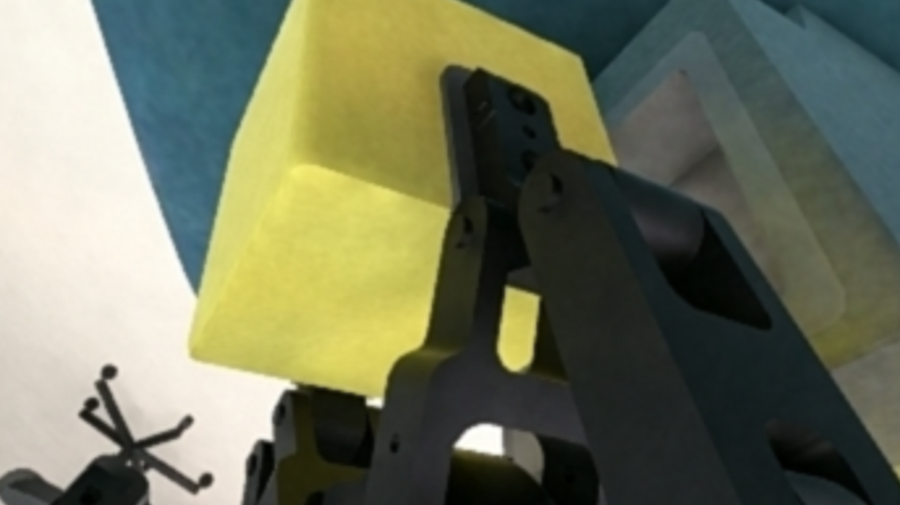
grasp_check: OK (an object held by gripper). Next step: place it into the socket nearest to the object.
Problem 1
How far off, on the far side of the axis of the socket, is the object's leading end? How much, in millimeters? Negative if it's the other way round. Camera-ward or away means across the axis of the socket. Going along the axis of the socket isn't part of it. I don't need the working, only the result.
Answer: 8.3
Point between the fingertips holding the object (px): (401, 193)
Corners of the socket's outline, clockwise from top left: (511, 226), (681, 64), (797, 293), (533, 439)
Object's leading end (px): (519, 236)
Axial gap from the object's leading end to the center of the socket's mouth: 20.1 mm
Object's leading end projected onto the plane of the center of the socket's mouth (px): (580, 262)
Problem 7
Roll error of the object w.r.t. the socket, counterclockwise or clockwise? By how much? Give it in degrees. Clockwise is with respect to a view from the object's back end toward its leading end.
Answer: Clockwise, 1°
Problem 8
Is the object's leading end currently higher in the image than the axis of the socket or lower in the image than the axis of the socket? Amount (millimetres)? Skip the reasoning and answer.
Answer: Lower, 6.2 mm
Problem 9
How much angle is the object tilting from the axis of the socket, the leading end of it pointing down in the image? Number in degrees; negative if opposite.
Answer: -3
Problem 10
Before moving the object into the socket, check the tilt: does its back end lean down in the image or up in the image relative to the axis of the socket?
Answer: Down
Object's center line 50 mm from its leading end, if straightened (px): (348, 162)
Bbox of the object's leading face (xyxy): [438, 56, 668, 416]
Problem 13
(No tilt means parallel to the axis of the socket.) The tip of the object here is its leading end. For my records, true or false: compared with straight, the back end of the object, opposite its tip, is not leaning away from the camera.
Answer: True
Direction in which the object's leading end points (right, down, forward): [0.89, 0.31, 0.34]
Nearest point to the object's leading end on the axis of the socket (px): (544, 221)
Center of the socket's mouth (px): (608, 249)
